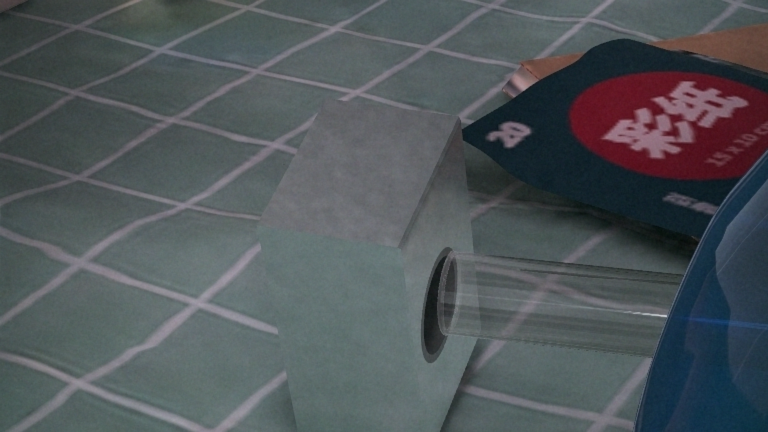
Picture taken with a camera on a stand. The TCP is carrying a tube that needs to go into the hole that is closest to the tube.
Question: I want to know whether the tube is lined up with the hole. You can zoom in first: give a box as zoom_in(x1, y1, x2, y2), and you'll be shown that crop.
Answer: zoom_in(358, 22, 768, 432)
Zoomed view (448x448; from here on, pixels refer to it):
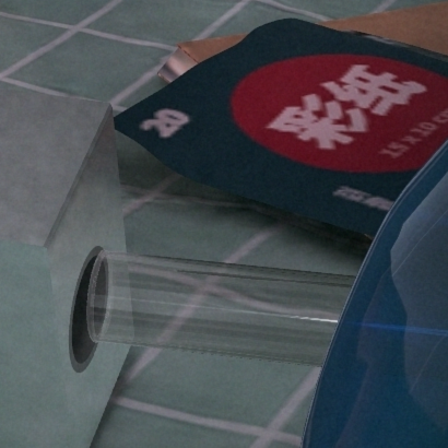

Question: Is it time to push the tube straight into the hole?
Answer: Not yet. Tilt the tube's rear end 3° toward the bottom of the picture, pivoting on its leading end. Shift the tube 3.1 mm toward the bottom of the picture. Then guide it straight in.

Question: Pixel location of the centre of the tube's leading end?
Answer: (98, 295)

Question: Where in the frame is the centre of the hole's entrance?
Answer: (89, 309)

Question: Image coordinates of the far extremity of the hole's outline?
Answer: (103, 311)

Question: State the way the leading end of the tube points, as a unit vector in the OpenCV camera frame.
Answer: [-0.96, -0.09, 0.27]

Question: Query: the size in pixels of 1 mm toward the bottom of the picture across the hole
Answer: 4.8

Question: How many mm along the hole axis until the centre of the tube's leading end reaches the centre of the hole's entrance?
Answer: 1.4 mm

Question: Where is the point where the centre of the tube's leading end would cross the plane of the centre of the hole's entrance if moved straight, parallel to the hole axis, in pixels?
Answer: (91, 294)
